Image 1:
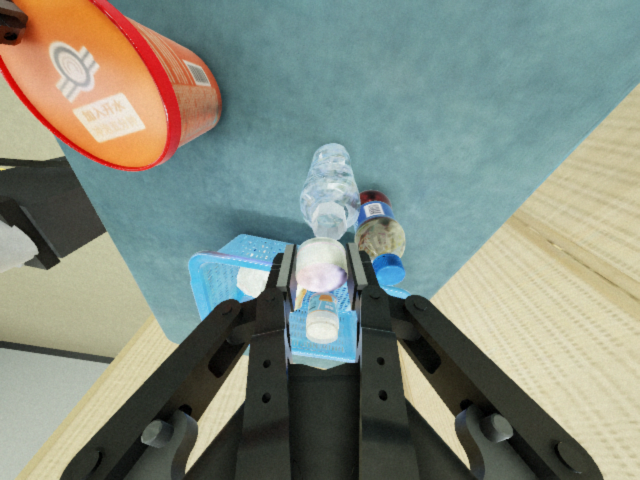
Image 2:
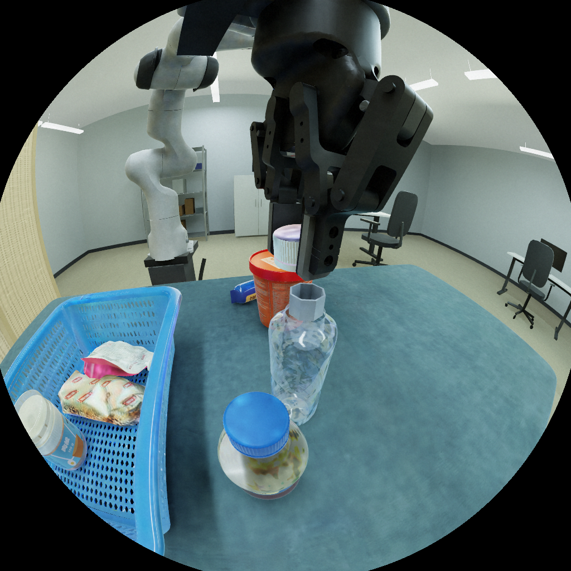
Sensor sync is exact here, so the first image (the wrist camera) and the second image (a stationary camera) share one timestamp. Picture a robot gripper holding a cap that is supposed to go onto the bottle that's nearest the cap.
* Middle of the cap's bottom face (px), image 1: (321, 254)
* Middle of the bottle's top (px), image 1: (329, 227)
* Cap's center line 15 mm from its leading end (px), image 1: (321, 272)
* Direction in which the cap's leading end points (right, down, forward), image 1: [-0.02, -0.70, 0.71]
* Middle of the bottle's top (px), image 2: (307, 291)
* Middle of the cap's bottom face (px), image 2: (298, 259)
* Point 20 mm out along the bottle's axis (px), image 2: (309, 265)
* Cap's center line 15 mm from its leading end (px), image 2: (298, 239)
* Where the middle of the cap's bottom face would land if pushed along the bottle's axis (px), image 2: (296, 290)
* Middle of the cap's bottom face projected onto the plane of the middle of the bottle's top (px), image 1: (322, 234)
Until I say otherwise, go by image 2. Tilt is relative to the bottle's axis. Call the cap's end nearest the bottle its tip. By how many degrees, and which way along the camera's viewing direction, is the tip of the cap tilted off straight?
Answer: 8° away from the camera
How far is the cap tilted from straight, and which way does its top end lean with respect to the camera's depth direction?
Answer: 8 degrees, top end toward the camera
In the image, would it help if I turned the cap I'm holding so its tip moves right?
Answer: No
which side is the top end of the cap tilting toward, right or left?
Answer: left
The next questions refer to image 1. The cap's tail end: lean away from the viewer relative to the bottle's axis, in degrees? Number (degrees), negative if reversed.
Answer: 7
